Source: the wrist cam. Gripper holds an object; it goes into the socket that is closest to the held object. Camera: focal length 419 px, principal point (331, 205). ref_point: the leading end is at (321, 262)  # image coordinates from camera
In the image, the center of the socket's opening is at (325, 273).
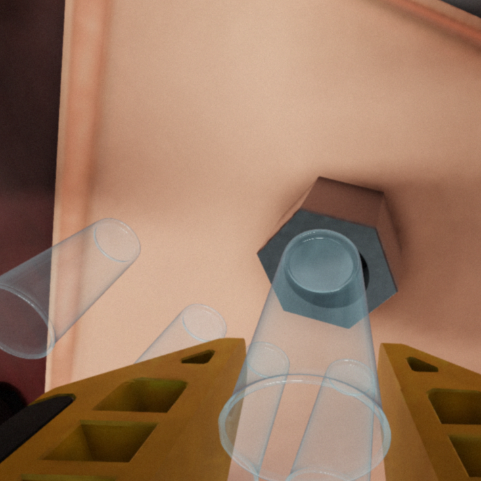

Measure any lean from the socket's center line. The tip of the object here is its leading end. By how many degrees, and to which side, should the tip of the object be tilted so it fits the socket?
9° to the right
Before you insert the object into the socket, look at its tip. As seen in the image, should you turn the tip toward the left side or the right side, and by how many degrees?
The right side, 9 degrees
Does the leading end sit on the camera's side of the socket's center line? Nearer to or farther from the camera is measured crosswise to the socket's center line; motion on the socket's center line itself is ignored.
Yes
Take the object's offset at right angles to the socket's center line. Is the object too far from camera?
No
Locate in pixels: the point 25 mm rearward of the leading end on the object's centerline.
(315, 322)
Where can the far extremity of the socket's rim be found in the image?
(313, 304)
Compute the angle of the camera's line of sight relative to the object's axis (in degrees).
36
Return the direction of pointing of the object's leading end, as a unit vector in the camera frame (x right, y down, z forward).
[0.04, -0.47, 0.88]
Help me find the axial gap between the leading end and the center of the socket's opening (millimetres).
10.5
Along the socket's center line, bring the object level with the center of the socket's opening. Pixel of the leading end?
(328, 244)
